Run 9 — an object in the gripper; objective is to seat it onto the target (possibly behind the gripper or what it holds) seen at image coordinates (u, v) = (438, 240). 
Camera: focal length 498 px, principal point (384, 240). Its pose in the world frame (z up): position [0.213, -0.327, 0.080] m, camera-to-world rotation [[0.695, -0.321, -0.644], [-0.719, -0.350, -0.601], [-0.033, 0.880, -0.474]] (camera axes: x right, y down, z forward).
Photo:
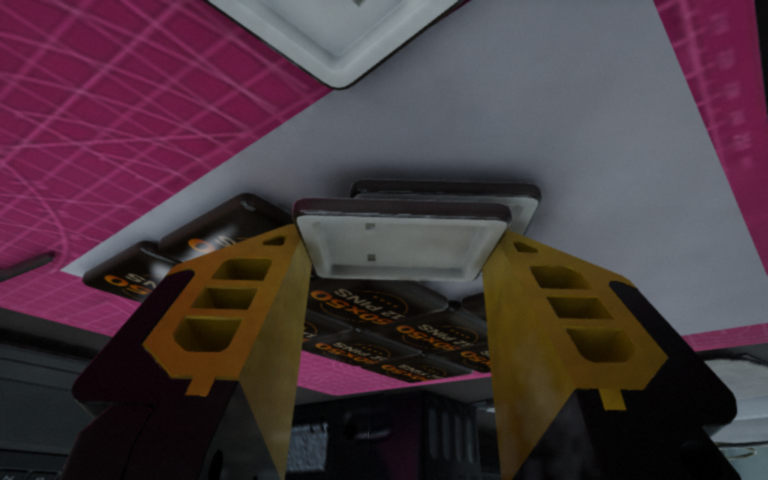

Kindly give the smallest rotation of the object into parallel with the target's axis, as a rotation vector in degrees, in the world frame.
[-5, 5, 0]
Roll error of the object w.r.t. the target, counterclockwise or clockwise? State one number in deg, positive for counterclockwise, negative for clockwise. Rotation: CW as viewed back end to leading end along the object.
-1
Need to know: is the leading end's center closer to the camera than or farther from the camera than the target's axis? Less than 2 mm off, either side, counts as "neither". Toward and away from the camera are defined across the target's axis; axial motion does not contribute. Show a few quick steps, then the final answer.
Leading end at (398, 232), target at (438, 240)
Gap along the axis ≈ 4.6 mm
Pushed straight on, it lands at (399, 218)
Its miss has a component of 22.9 px closer to the camera
Scale that way ≈ 1.71 px/mm
Offset = 22.9 / 1.71 = 13.4 mm
Answer: Closer
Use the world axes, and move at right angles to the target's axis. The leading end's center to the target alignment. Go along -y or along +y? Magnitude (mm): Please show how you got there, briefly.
Move right ≈ 11.2 mm, along [0.74, -0.67, 0.00]
Move farther from the camera ≈ 13.4 mm, along [-0.67, -0.74, 0.00]
y: 11.2 × -0.67 + 13.4 × -0.74 = -17.4 mm
Answer: -y, 17.4 mm
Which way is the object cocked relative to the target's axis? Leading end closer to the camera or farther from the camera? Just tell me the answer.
Closer
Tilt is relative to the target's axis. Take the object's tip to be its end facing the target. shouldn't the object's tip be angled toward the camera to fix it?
no
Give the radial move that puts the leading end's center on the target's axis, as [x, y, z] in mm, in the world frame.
[-0.7, -17.4, 0.0]
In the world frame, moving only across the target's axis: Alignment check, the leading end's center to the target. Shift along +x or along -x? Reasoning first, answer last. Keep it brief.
Move right ≈ 11.2 mm, along [0.74, -0.67, 0.00]
Move farther from the camera ≈ 13.4 mm, along [-0.67, -0.74, 0.00]
x: 11.2 × 0.74 + 13.4 × -0.67 = -0.7 mm
Answer: -x
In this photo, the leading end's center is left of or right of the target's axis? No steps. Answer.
Left
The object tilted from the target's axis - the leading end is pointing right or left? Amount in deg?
0 deg
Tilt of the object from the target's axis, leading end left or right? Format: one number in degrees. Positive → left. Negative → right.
0
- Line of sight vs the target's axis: 62 deg
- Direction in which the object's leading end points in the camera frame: [0.02, -0.93, 0.36]
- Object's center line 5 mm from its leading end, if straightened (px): (398, 248)
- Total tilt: 7 deg
